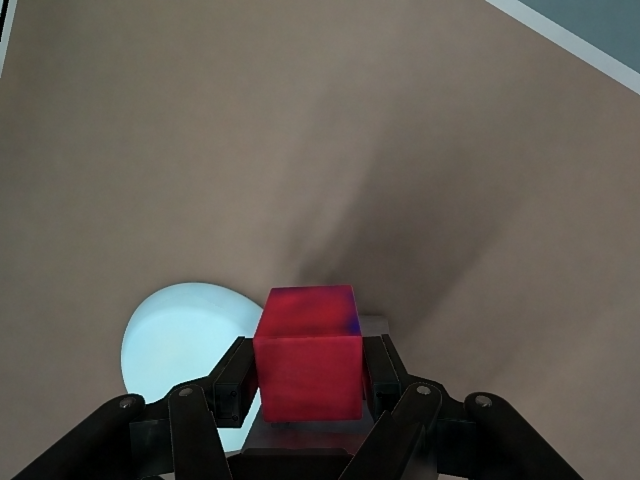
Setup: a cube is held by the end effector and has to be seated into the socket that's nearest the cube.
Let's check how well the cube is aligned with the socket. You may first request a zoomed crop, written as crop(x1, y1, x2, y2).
crop(220, 240, 460, 480)
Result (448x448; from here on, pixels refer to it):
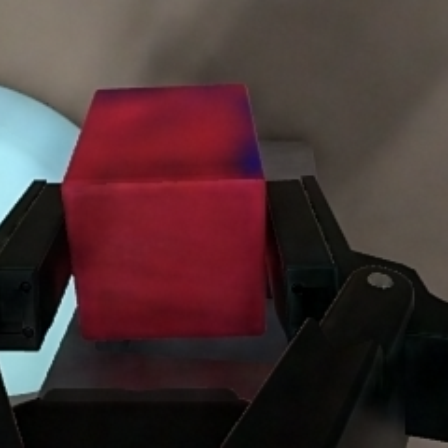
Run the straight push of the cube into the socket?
No. Swing the cube's back end 5 degrees farther from the camera, pivoting on its leading end. Twist it 7 degrees clockwise, as seen from its back end. Move the cube 7.8 mm right. Then guide it straight in.
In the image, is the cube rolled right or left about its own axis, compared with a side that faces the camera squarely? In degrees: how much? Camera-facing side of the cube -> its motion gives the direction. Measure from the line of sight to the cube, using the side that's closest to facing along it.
left, 4 degrees
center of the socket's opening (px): [202, 282]
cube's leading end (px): [176, 268]
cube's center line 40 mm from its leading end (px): [168, 155]
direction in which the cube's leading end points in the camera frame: [0.05, 0.95, 0.31]
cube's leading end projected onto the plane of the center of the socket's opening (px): [177, 282]
